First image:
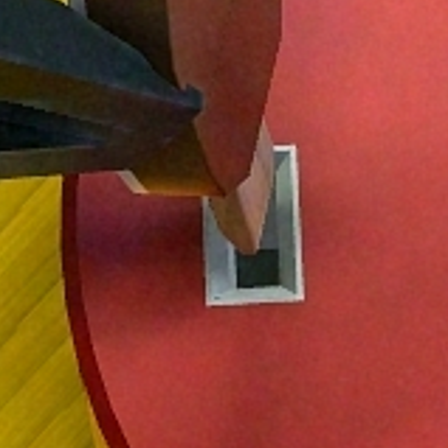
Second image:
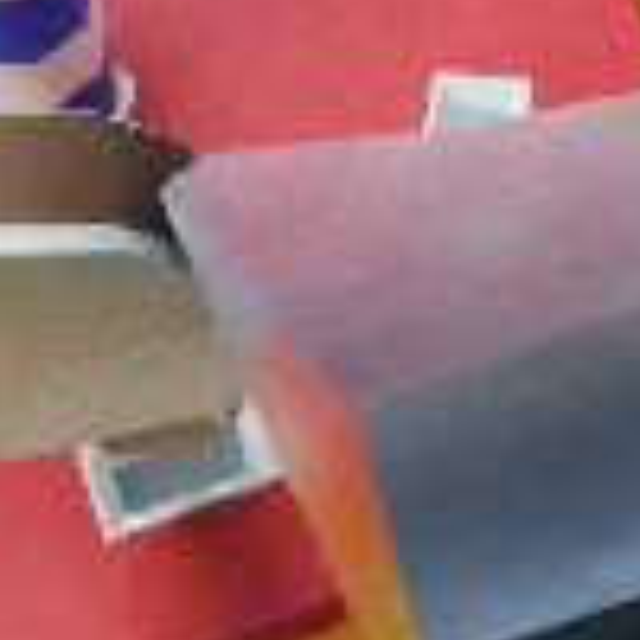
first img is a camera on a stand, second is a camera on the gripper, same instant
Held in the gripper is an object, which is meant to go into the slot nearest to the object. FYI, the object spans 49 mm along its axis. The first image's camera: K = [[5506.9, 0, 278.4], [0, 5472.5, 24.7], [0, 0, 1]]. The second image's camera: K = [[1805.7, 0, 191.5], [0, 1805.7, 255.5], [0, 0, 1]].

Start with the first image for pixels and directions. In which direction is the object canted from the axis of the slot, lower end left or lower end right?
right

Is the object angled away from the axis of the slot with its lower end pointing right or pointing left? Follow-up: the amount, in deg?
right, 7 degrees

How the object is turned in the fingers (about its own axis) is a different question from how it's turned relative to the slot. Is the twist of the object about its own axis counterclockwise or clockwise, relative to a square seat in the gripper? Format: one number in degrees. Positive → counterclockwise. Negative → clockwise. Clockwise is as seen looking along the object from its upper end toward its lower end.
-10

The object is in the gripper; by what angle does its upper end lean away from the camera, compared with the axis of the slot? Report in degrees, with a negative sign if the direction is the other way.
14

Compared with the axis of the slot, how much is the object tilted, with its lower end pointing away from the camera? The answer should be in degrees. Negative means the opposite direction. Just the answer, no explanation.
-14

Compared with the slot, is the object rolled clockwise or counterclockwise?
clockwise

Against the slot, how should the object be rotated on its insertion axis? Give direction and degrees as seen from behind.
Anticlockwise 12°

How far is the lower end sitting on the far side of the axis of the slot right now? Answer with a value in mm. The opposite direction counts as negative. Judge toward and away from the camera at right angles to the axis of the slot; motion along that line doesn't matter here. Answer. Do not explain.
-0.6
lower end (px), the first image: (256, 218)
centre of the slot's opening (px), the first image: (251, 224)
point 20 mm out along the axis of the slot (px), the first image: (239, 130)
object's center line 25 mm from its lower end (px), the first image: (195, 40)
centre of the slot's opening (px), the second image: (179, 462)
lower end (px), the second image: (179, 437)
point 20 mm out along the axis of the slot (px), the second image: (140, 329)
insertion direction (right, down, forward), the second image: [0.12, 0.53, 0.84]
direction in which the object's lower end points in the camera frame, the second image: [0.28, 0.33, 0.90]
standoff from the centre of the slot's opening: 2.7 mm
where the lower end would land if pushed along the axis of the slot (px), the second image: (184, 453)
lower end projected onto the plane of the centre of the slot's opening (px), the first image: (258, 230)
